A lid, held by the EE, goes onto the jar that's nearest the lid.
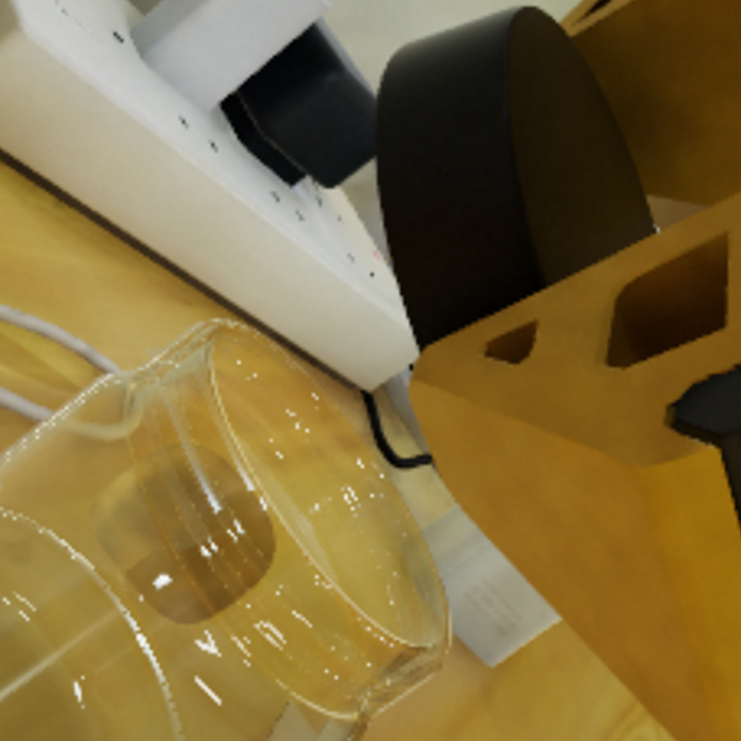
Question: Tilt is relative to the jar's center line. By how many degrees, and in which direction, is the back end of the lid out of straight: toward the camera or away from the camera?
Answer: 15°, toward the camera
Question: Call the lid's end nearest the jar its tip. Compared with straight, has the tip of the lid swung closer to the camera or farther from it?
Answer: farther
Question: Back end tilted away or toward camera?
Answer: toward
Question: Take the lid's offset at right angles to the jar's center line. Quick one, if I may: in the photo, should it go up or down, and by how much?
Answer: Down, 8.4 mm
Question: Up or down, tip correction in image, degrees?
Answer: Down 21°
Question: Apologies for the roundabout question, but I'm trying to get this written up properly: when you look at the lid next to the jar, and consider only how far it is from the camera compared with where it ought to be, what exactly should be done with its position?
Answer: Move it farther from the camera
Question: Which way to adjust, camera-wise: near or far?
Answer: Far.
